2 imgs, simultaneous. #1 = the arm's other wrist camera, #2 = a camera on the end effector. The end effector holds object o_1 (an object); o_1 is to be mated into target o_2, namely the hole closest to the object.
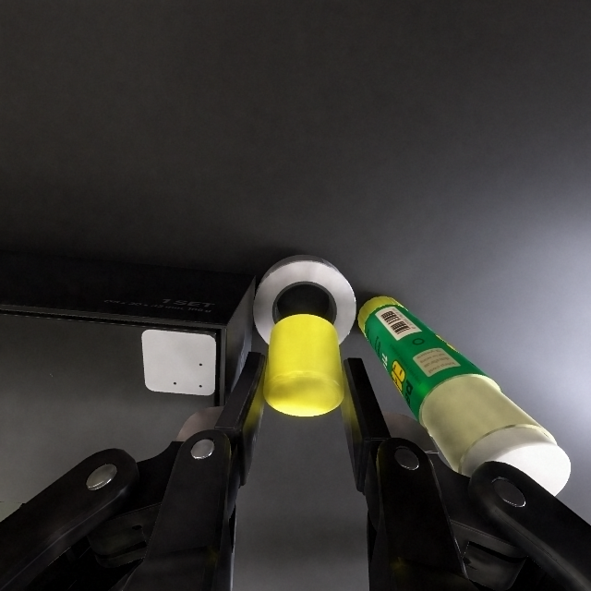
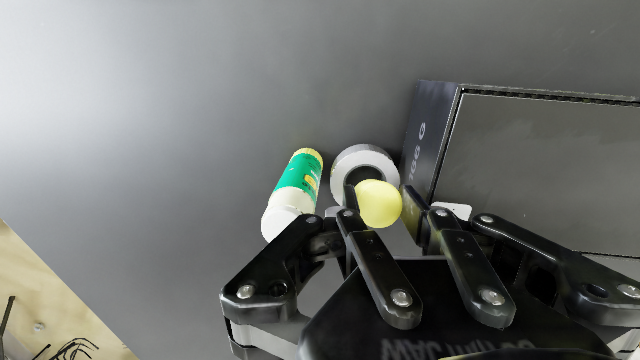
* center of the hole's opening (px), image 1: (304, 312)
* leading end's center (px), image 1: (303, 338)
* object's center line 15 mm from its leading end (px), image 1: (303, 365)
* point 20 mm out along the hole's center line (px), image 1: (306, 327)
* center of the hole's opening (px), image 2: (364, 184)
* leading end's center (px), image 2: (371, 199)
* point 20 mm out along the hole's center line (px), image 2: (367, 194)
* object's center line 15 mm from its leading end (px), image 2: (374, 202)
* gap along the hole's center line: 3.02 cm
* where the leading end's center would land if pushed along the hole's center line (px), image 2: (366, 183)
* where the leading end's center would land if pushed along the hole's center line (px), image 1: (301, 313)
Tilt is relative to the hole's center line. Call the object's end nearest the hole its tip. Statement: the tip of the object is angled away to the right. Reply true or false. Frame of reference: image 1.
true
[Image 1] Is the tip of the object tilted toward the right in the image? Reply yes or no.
yes
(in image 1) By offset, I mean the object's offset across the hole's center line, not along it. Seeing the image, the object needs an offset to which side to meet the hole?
The right
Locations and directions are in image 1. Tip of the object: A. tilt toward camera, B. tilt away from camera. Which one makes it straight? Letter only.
B
